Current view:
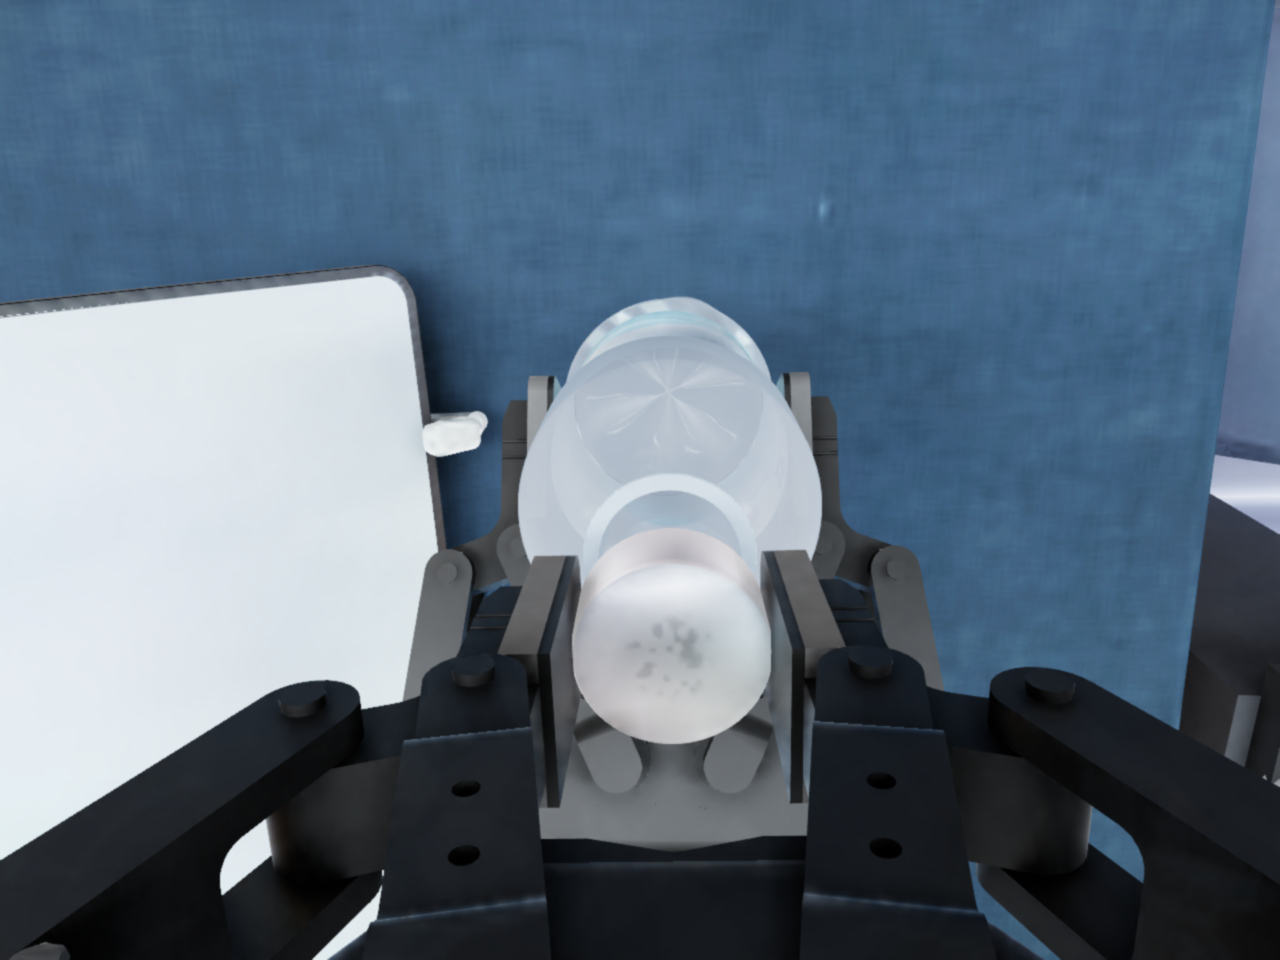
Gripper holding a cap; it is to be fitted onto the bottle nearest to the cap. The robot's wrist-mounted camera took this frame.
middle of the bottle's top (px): [669, 557]
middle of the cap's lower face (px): [670, 615]
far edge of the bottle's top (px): [670, 637]
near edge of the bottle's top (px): [668, 473]
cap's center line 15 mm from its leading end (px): [671, 657]
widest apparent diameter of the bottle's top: 176 px
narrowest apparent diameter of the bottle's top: 163 px
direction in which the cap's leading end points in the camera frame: [0.02, -0.29, 0.96]
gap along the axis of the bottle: 17.9 mm
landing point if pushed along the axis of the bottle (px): [670, 572]

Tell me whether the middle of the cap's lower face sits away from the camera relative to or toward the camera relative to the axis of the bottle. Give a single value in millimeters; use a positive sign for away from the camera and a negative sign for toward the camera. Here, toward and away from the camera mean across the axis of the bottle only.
2.8

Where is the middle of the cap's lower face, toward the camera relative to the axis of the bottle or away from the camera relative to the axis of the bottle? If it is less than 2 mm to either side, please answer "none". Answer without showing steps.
away

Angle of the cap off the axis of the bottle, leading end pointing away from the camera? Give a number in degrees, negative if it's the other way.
0
